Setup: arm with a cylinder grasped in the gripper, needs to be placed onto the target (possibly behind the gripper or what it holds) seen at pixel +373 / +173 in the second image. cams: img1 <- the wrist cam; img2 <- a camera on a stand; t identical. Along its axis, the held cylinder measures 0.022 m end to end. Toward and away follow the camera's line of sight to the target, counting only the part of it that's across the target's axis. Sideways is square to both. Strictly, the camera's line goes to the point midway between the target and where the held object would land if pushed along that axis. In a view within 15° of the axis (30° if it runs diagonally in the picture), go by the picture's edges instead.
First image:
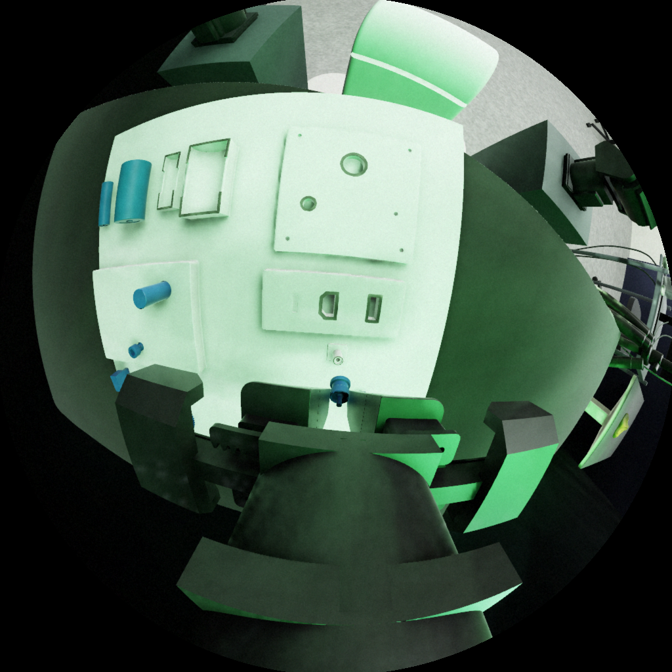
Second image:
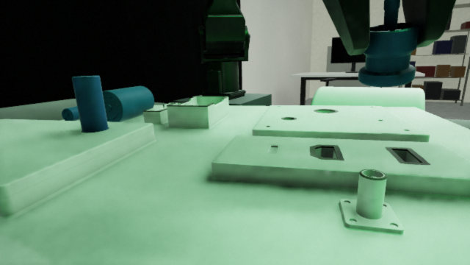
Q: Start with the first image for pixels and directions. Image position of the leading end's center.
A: [340, 382]

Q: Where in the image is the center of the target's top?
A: [338, 361]

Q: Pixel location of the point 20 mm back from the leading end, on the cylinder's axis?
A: [339, 403]

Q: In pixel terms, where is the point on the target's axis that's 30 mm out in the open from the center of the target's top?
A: [340, 379]

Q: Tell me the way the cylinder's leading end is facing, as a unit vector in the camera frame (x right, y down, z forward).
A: [0.05, -0.54, 0.84]

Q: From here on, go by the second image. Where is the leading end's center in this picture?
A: [384, 79]

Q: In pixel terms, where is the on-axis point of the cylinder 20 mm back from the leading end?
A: [391, 7]

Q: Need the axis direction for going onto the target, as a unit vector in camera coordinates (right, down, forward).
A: [0.03, 0.97, 0.26]

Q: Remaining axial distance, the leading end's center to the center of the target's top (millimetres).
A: 31.5 mm

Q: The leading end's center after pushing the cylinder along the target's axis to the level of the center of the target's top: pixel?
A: [374, 175]

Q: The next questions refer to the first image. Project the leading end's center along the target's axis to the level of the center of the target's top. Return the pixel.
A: [337, 363]

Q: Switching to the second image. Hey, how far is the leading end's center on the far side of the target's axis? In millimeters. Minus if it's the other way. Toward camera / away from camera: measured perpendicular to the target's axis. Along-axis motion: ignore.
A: -1.9

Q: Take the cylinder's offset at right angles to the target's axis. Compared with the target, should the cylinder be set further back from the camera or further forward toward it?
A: Further back

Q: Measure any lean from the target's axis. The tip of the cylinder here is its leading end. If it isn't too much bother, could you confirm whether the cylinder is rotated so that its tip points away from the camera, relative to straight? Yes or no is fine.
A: Yes

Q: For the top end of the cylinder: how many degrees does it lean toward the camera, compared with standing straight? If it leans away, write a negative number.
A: +14.2°
